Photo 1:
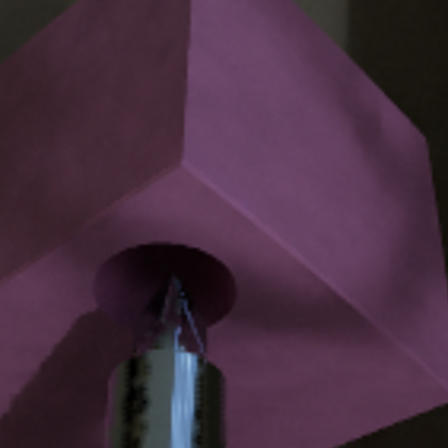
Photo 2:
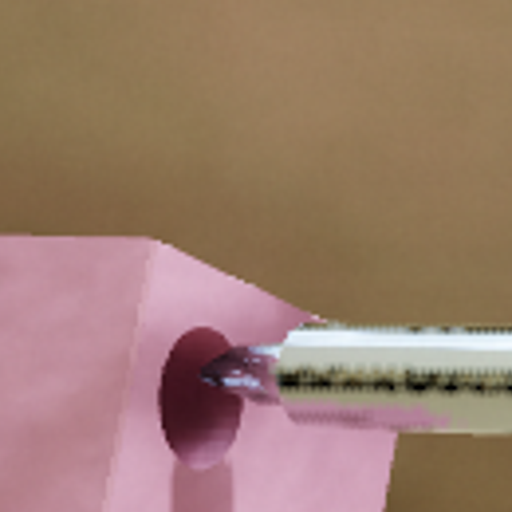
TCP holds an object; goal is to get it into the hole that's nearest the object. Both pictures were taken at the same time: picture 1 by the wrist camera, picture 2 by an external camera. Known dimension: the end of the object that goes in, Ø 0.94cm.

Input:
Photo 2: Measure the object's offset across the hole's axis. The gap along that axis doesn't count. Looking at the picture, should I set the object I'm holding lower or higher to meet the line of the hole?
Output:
lower

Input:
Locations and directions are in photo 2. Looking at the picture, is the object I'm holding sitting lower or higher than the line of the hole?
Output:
higher
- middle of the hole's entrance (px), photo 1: (164, 291)
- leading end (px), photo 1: (173, 279)
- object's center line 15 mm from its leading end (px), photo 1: (166, 421)
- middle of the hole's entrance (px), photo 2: (201, 397)
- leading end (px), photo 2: (202, 373)
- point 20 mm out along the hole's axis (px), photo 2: (388, 404)
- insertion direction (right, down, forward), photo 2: [-0.85, -0.03, 0.53]
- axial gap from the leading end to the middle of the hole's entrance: 0 mm
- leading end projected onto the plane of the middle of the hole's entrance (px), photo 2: (199, 373)
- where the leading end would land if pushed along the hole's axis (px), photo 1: (173, 276)
